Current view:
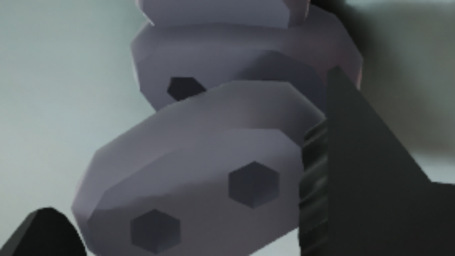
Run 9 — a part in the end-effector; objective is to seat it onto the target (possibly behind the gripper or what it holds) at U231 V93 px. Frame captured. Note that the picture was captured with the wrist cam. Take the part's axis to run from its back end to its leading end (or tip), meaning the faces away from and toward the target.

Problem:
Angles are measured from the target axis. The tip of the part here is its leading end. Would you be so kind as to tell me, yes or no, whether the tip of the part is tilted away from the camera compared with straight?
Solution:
Yes
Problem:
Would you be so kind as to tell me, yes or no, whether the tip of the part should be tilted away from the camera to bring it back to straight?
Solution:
No
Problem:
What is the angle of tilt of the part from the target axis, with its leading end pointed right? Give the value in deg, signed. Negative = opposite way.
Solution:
-13
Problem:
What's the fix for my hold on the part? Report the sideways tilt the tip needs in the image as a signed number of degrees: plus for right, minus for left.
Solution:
13°
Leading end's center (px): (205, 157)
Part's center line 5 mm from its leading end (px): (204, 192)
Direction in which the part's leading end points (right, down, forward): [-0.06, -0.50, 0.87]
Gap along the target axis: 0.84 cm
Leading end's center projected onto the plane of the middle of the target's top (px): (236, 90)
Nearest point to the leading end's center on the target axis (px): (200, 161)
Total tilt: 25°
